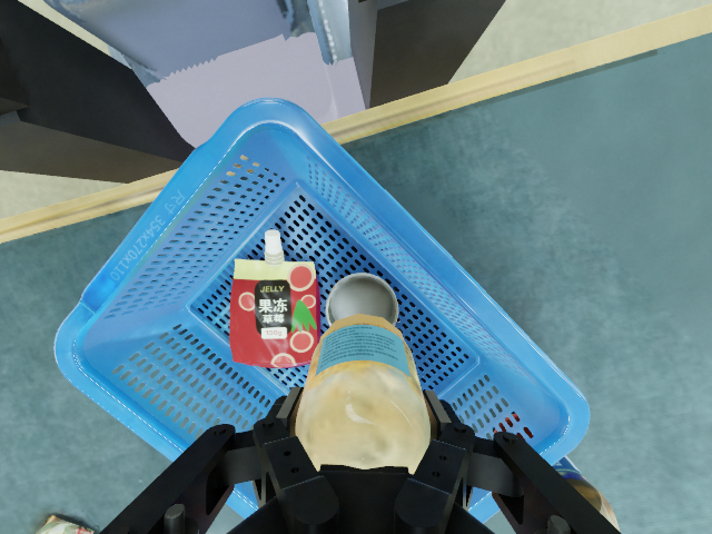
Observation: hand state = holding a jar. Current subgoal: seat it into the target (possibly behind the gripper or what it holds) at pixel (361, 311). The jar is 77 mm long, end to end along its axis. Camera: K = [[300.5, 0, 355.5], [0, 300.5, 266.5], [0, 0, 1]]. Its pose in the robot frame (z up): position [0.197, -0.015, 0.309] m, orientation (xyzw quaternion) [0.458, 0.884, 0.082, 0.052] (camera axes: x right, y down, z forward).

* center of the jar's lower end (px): (362, 354)
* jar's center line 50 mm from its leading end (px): (362, 409)
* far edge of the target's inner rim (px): (362, 342)
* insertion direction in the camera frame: [0.02, -0.19, 0.98]
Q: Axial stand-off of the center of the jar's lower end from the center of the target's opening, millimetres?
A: Unclear at this size: probably 53 to 83 mm. A closer look would settle it.
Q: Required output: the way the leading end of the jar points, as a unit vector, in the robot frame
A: [-0.11, -0.07, -0.99]
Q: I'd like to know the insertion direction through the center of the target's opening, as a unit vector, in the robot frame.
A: [0.00, 0.00, -1.00]
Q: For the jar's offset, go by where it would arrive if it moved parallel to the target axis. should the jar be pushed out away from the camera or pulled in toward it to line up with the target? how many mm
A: pulled in toward the camera, 3.7 mm
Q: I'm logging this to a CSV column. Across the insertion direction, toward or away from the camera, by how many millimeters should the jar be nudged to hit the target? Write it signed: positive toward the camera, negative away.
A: 3.7
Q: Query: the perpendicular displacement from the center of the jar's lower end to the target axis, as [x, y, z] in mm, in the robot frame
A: [-2.9, -2.3, 0.0]
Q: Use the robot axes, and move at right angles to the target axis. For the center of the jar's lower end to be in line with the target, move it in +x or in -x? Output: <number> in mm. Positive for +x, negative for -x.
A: -2.9
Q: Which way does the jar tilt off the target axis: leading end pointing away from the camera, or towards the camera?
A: towards
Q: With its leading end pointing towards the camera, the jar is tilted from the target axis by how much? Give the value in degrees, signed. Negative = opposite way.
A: 8
